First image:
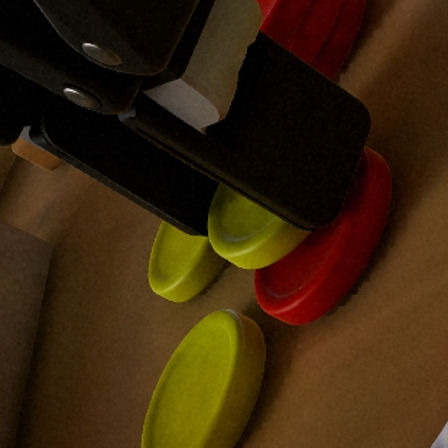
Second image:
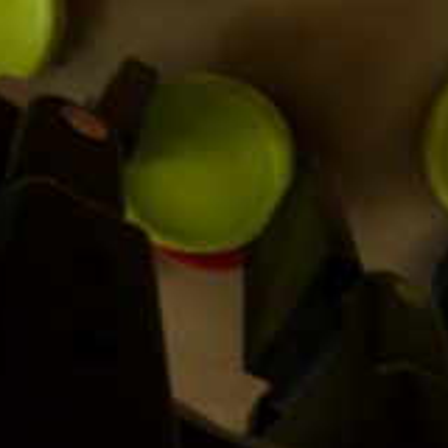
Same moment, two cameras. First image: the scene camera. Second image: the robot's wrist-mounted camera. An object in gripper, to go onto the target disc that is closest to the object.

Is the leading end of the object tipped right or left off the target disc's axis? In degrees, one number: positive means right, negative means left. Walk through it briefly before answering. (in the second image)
Leading end at (202, 160)
10 mm back along its center line: (200, 183)
If it were straight, that would be at (193, 182)
The difference has a component of 6.8 px right
At about 6.25 px/mm, that's 6.8 / 6.25 = 1.1 mm
Its rear end leans asin(1.1 / 10) = 6° that way, so its leading end points left
Answer: -6
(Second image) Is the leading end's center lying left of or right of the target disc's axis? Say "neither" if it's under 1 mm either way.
Left
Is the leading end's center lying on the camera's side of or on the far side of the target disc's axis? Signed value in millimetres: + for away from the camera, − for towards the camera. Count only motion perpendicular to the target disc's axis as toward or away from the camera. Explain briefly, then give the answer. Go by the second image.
The second image: leading end at (202, 160), target disc at (213, 197)
The first image: leading end at (291, 187), target disc at (306, 224)
Let g be the gap along the axis, d the offset away from the second image's camera, and s the offset to the right in the second image
s ≈ -4.1 mm
In the second image it looks -5.7 mm out along the axis: 0.43 g + 0.9 d + 0.03 s = -5.7
In the first image it looks 5.2 mm out along the axis: 0.92 g - 0.21 d - 0.34 s = 5.2
Solving: g = 2.5 mm, d = -7.4 mm
Answer: -7.4
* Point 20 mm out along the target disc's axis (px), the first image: (204, 168)
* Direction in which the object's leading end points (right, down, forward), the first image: [0.73, 0.48, 0.48]
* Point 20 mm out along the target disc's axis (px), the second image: (197, 249)
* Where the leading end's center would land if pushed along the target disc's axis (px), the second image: (204, 155)
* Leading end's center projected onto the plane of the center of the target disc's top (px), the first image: (303, 194)
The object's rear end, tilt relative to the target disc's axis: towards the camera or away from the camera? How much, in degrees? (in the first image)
5° towards
